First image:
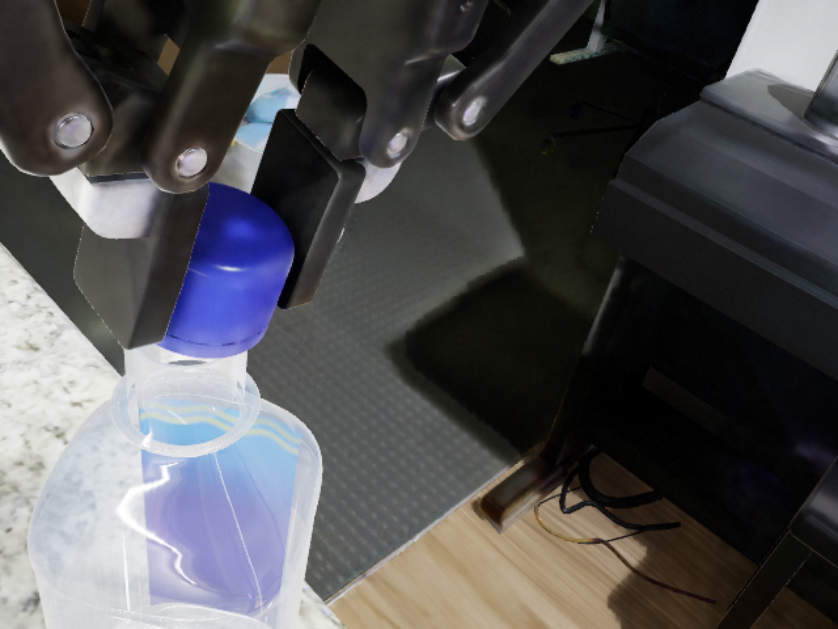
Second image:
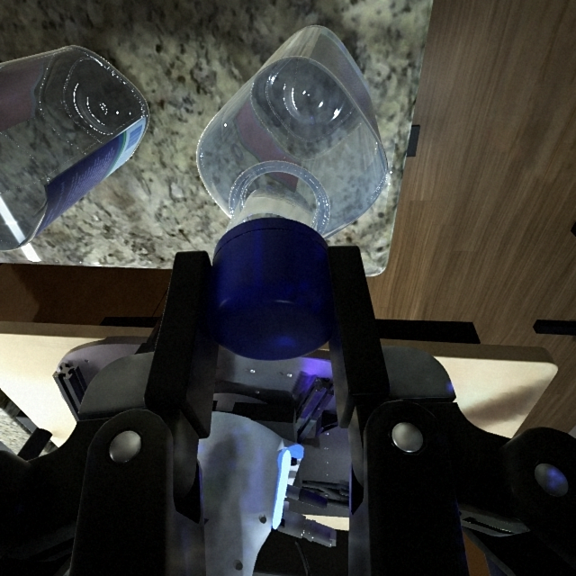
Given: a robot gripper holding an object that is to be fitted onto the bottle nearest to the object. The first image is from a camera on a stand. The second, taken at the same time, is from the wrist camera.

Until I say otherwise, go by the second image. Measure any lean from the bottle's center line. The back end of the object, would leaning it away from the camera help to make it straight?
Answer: No
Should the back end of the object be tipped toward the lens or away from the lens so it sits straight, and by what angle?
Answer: Toward the lens, 8°
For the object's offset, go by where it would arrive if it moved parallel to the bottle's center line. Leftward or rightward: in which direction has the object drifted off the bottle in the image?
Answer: Rightward
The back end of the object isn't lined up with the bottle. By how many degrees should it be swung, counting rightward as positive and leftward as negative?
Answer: -11°
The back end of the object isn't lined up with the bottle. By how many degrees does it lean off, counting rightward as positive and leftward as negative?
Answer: +11°
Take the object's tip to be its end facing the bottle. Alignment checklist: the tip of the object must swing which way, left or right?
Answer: right
